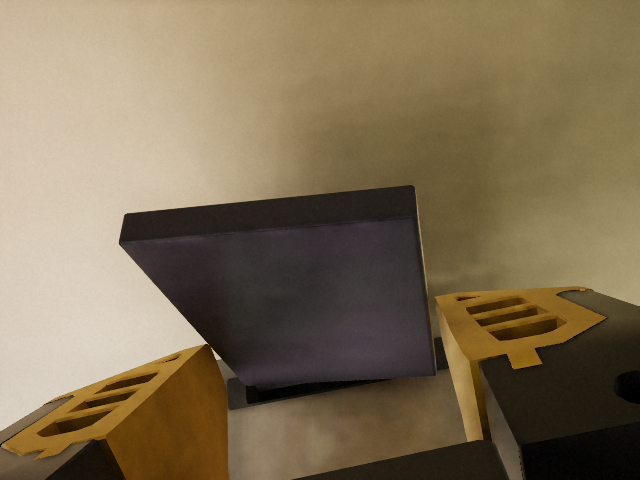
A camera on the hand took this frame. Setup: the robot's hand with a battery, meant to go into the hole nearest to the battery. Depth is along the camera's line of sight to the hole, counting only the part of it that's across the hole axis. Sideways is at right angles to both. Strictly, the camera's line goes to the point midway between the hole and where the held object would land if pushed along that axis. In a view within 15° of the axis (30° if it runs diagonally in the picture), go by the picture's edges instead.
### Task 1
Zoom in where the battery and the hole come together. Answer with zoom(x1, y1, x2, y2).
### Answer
zoom(140, 130, 490, 480)
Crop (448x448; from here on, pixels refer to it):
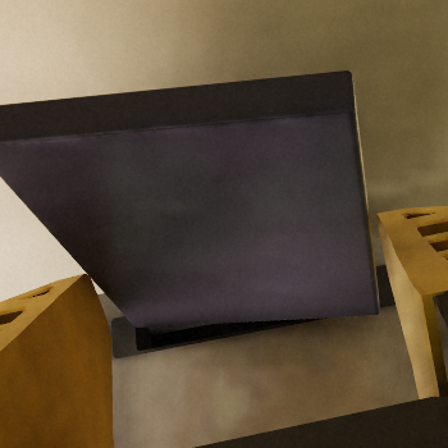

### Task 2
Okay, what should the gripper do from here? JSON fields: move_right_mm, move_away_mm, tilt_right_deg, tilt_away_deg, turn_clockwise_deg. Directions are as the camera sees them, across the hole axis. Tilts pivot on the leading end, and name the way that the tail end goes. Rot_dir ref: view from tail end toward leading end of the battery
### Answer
{"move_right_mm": -0.4, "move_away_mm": 0.4, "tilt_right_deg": -1, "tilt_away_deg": 0, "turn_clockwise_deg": -8}

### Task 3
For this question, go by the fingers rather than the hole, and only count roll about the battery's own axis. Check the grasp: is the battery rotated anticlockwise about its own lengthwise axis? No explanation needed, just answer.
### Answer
No

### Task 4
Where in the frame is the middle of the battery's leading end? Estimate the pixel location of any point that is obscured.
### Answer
(254, 306)

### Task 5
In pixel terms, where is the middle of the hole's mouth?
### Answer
(254, 311)

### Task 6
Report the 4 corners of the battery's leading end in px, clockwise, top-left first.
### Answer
(136, 298), (377, 284), (380, 316), (134, 328)

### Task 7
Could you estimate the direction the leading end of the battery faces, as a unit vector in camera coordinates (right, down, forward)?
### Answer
[0.19, 0.51, 0.84]

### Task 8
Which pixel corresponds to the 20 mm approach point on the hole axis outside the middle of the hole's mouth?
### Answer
(234, 273)

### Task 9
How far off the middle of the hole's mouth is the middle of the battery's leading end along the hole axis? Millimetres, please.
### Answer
3 mm

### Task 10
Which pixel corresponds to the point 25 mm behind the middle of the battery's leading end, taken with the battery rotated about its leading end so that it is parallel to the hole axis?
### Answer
(228, 257)

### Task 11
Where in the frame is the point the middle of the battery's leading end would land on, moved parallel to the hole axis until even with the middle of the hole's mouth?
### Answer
(256, 311)
